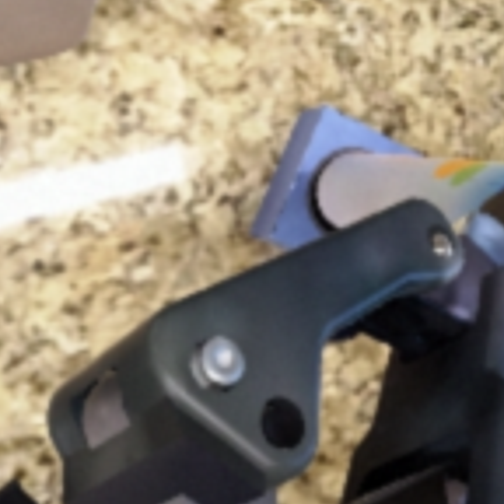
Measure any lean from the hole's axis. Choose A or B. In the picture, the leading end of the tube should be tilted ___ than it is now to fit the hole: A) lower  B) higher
A
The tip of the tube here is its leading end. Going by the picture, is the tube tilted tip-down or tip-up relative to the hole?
tip-up
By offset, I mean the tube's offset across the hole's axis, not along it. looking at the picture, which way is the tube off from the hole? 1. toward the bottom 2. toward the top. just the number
2
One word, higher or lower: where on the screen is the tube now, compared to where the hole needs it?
higher
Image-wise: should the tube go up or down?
Down
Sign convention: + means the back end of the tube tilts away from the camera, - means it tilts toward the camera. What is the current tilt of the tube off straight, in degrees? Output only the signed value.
-9
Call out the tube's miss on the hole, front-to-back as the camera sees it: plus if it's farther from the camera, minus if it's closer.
-5 mm
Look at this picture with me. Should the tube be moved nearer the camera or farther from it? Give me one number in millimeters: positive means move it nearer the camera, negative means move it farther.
-5 mm
